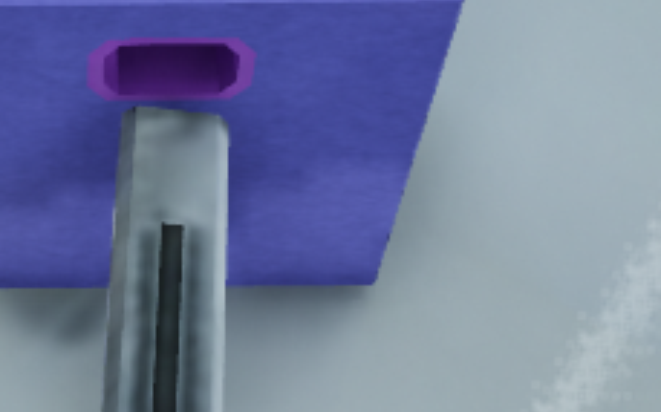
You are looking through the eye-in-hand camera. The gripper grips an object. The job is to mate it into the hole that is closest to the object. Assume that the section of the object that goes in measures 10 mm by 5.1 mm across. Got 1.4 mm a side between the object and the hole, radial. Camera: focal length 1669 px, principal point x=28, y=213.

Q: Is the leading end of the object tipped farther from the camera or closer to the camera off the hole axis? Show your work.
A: Leading end at x=173, y=126
20 mm back along its center line: x=165, y=305
If it were straight, that would be at x=184, y=312
The difference has a component of 7.3 px closer to the camera
At about 5.52 px/mm, that's 7.3 / 5.52 = 1.3 mm
Its tail end leans asin(1.3 / 20) = 4° that way, so its leading end points farther from the camera
So: Farther
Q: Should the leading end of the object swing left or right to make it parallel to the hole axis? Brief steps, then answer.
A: Leading end at x=173, y=126
20 mm back along its center line: x=165, y=305
If it were straight, that would be at x=184, y=312
The difference has a component of 18.2 px left
At about 11.46 px/mm, that's 18.2 / 11.46 = 1.6 mm
Its tail end leans asin(1.6 / 20) = 5° that way, so its leading end points right
So: Left
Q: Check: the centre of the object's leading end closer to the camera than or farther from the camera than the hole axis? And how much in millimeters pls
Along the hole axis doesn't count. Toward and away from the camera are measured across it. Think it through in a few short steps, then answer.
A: Leading end at x=173, y=126, hole at x=170, y=69
Gap along the axis ≈ 5.5 mm
Pushed straight in, it lands at x=171, y=79
Its miss has a component of 10.2 px farther from the camera
Scale that way ≈ 6.29 px/mm
Offset = 10.2 / 6.29 = 1.6 mm
So: Farther, 1.6 mm
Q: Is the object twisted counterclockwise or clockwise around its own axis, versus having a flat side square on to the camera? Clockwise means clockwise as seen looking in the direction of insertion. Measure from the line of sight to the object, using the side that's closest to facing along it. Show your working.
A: Across its leading end, its midline runs from x=121, y=120 to x=226, y=132
Square to the camera, that would run from x=120, y=124 to x=227, y=128
So it's rolled about 6° clockwise
So: Clockwise
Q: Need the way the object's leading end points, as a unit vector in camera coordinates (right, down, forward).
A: [0.09, -0.81, 0.58]
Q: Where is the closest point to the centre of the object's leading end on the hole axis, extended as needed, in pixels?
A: x=173, y=116
